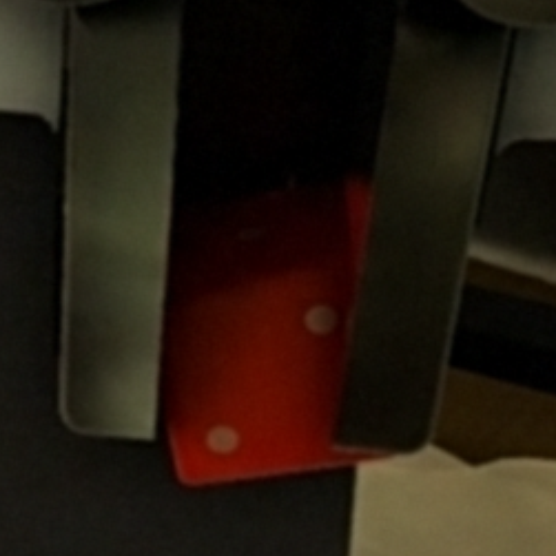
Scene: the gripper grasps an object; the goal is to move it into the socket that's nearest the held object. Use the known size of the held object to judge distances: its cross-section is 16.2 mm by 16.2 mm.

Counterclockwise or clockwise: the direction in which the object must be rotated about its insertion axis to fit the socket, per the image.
clockwise
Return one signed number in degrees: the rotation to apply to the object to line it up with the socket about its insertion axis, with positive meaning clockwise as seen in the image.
13
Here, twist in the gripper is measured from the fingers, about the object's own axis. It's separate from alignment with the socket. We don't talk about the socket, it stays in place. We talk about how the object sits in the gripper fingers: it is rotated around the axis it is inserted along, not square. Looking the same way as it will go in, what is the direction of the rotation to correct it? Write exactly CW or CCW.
CW
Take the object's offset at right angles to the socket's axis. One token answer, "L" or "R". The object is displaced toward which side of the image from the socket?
R
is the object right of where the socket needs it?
yes
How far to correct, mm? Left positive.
7.7 mm
